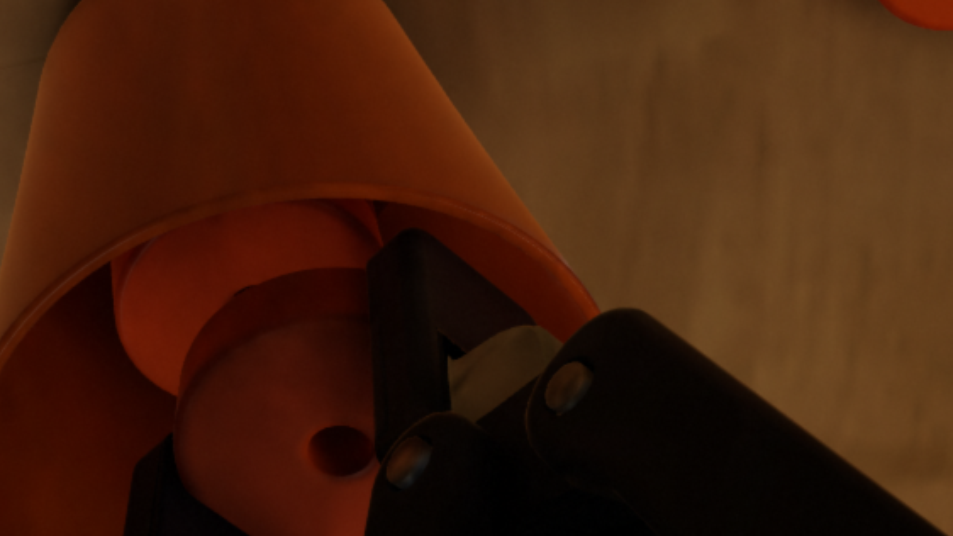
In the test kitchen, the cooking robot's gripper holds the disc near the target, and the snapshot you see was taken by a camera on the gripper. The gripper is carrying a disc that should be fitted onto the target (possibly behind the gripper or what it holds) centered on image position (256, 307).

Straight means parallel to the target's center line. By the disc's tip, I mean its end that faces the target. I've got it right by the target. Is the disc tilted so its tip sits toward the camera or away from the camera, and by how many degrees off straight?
Tip away from the camera, 5°

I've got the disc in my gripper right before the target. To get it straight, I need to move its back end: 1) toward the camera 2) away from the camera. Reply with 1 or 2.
2

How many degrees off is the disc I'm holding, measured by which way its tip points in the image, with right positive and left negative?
9°

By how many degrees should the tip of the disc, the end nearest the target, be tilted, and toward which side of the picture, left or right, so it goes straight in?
9° to the left

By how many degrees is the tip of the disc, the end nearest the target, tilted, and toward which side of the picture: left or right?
9° to the right

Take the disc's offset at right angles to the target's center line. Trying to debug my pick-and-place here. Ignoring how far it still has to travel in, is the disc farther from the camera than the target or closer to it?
Closer

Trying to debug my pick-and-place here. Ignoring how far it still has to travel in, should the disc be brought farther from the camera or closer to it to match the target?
Farther

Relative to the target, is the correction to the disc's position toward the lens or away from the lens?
Away from the lens

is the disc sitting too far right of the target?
yes

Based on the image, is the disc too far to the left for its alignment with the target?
No
